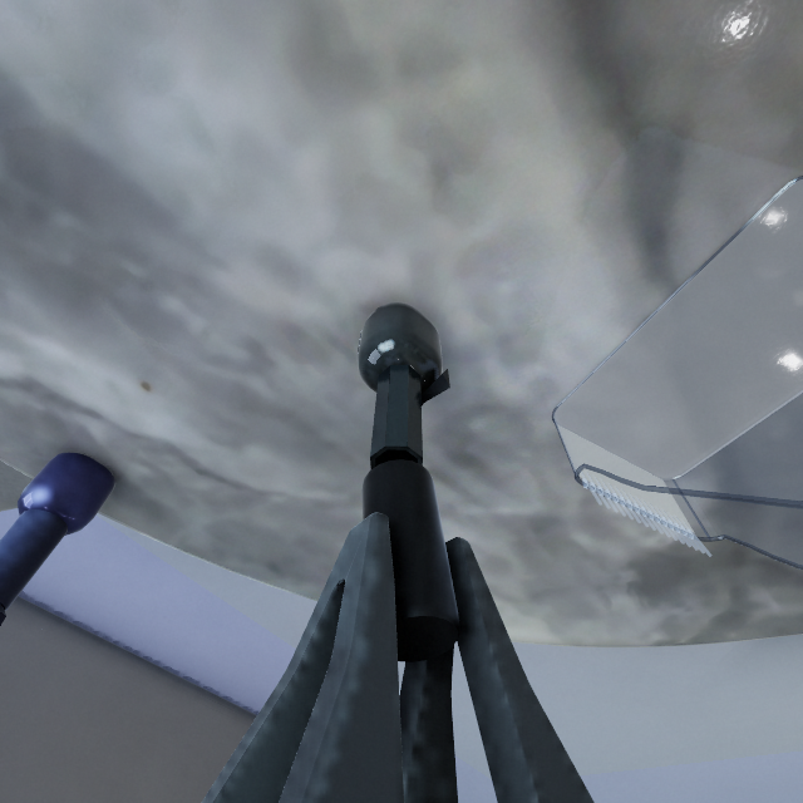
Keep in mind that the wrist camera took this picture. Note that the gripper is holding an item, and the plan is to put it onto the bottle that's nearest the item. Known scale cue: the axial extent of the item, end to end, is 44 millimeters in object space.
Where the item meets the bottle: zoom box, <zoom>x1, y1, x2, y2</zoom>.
<zoom>260, 390, 610, 740</zoom>
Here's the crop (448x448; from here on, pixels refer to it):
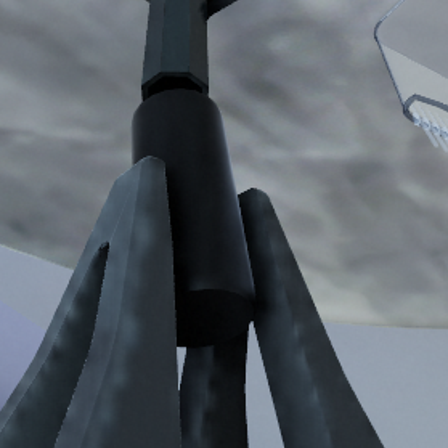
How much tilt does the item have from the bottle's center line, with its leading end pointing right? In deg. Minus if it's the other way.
-6
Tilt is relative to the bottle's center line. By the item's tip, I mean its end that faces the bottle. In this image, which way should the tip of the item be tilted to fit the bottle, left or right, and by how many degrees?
Right, 6 degrees
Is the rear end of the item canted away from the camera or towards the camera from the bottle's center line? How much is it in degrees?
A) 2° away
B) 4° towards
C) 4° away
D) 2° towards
B
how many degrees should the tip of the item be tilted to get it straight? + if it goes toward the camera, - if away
+4°
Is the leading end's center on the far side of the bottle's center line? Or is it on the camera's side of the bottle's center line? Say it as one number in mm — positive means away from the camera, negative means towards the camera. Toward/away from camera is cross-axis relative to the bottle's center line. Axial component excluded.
4.5
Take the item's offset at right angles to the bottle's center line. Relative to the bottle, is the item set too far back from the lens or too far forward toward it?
Too far back from the lens, 4.5 mm.
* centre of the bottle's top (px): (175, 95)
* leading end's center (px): (176, 123)
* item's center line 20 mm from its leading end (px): (185, 196)
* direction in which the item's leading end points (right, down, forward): [-0.10, -0.55, 0.83]
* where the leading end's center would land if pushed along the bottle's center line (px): (177, 110)
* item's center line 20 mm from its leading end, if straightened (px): (174, 201)
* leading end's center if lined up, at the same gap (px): (174, 109)
